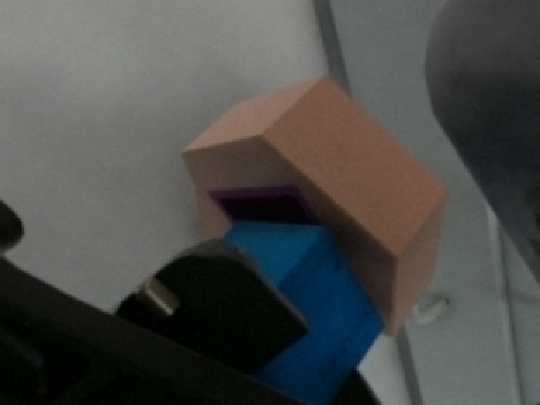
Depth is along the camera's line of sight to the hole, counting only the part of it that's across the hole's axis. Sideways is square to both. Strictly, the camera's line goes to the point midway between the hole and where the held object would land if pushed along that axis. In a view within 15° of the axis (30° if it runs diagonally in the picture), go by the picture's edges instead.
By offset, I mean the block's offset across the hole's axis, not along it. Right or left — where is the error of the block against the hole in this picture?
Right

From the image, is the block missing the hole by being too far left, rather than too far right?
No

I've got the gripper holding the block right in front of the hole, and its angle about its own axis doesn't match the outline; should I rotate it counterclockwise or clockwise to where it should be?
Rotate it 3° counterclockwise.

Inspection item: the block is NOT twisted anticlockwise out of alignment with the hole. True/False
True

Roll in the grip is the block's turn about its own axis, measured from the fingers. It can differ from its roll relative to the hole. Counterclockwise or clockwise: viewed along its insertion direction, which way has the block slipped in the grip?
It has slipped clockwise in the grip.

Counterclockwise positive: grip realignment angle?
+14°

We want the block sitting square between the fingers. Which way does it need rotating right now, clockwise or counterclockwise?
It needs rotating counterclockwise, by 14°.
